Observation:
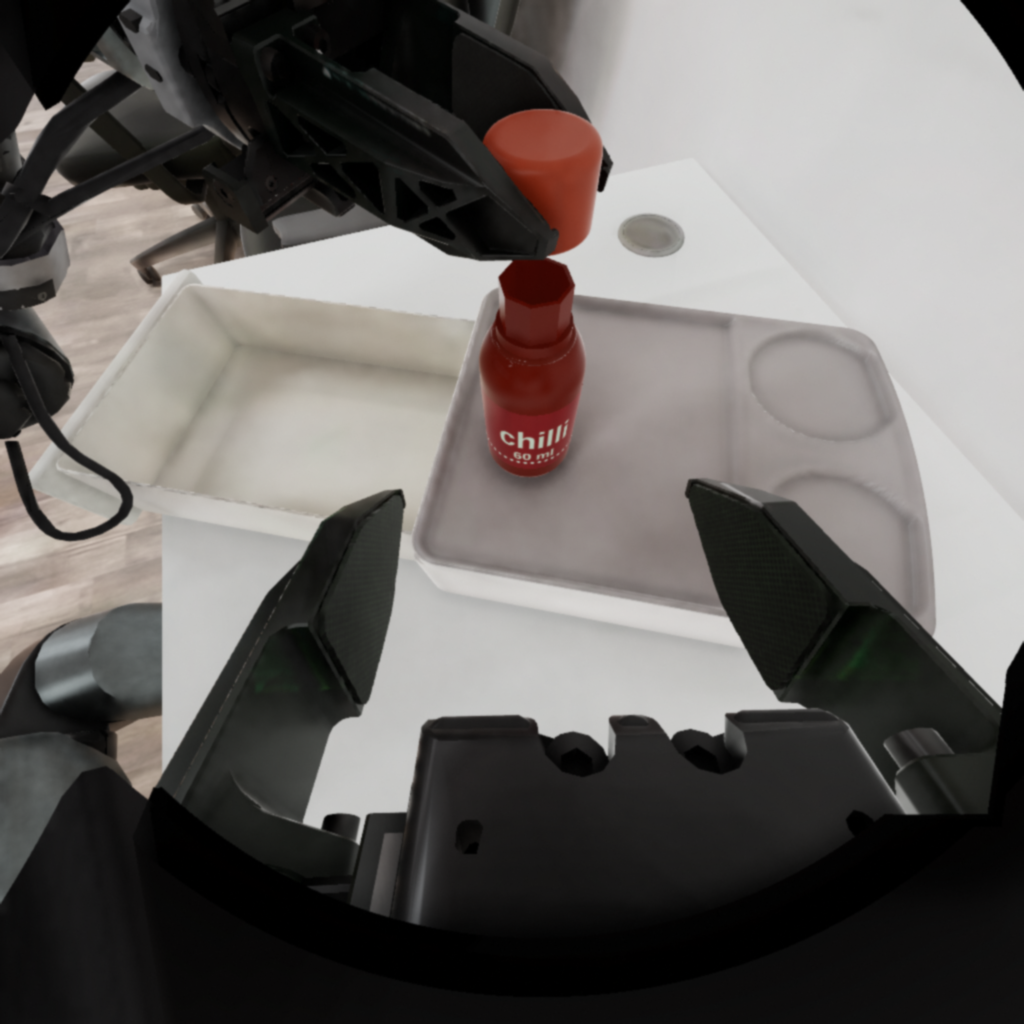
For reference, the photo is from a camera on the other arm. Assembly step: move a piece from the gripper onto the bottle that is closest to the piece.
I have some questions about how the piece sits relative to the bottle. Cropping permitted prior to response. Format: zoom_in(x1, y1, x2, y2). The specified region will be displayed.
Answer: zoom_in(380, 120, 650, 390)
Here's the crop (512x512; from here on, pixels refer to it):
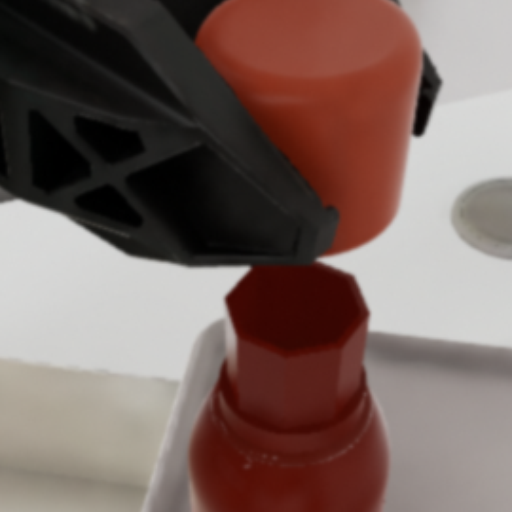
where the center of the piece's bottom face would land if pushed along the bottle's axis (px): [296, 293]
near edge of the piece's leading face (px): [298, 260]
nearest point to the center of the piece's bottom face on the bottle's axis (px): [302, 209]
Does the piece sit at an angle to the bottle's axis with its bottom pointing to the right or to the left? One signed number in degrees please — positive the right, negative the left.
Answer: +0.2
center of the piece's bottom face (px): [301, 196]
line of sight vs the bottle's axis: 53.0°
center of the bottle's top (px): [297, 306]
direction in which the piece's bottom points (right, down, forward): [0.01, 0.42, 0.91]
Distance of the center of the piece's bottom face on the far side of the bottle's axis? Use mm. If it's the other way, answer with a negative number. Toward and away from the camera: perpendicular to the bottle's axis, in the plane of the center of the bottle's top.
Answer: +3.1
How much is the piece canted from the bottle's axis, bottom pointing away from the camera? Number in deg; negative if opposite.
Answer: -1.5
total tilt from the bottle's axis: 1.5°
